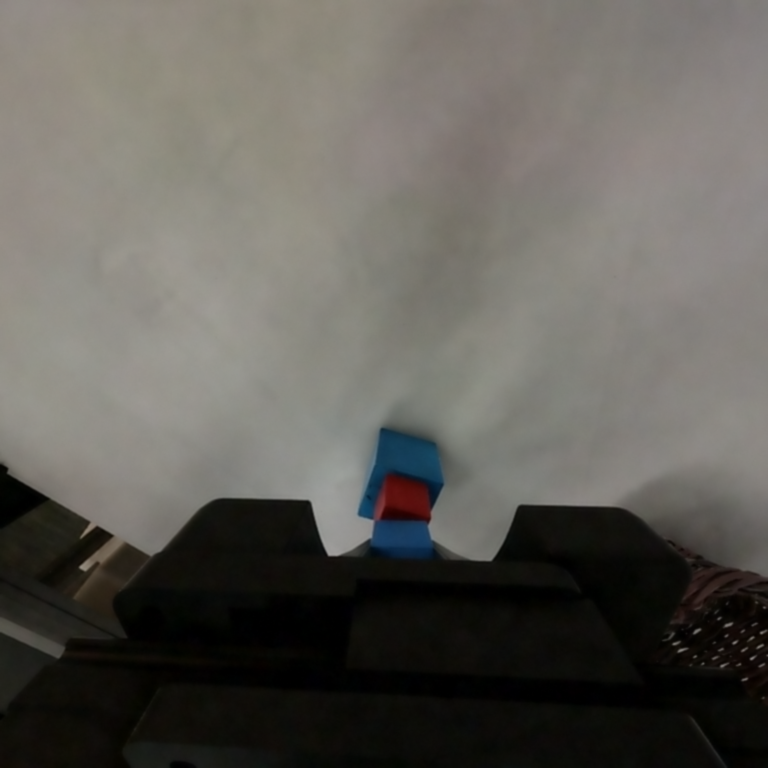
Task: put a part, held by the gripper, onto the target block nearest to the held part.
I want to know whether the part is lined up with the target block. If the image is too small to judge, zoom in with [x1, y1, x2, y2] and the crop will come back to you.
[350, 490, 450, 590]
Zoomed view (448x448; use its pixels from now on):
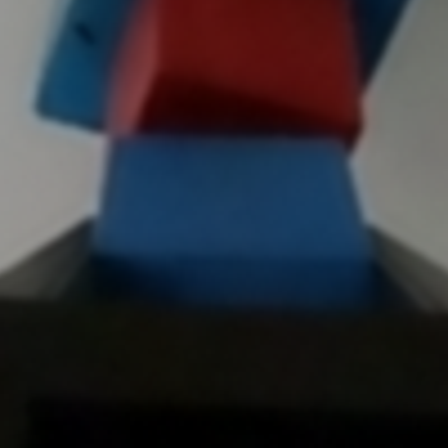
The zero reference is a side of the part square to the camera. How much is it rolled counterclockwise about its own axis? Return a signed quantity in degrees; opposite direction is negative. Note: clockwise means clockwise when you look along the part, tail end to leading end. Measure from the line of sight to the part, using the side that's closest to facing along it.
-1.2
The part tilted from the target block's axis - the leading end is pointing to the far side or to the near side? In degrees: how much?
25.1 deg to the far side
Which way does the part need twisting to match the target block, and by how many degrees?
Clockwise, 17.9°
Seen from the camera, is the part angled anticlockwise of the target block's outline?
Yes
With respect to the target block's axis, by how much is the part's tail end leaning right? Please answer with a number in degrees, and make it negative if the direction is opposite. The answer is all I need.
0.9
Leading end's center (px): x=227, y=255
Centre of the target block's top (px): x=227, y=178
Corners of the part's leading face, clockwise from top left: x=110, y=132, x=344, y=137, x=347, y=380, x=109, y=373
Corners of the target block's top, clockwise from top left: x=156, y=68, x=369, y=127, x=293, y=281, x=94, y=227
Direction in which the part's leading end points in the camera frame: [0.05, 0.07, 1.00]
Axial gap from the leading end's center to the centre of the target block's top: 11 mm
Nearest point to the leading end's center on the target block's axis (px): x=227, y=253
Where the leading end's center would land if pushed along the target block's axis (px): x=227, y=180
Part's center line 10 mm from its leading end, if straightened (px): x=226, y=334
